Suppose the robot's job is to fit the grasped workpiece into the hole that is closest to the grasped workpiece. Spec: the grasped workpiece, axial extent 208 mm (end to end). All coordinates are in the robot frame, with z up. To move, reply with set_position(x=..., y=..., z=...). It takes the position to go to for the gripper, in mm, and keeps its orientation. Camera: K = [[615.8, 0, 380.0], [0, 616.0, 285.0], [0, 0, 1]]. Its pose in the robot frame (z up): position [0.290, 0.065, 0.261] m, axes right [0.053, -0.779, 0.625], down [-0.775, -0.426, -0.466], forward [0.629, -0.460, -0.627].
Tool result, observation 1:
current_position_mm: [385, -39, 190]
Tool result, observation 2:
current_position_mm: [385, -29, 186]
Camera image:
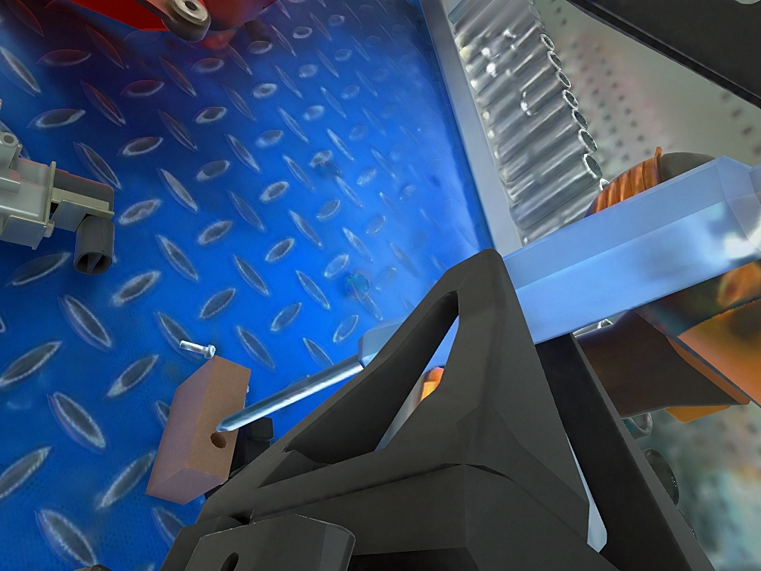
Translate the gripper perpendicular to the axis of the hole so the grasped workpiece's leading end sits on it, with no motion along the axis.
set_position(x=384, y=-33, z=186)
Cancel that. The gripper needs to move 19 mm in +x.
set_position(x=404, y=-29, z=186)
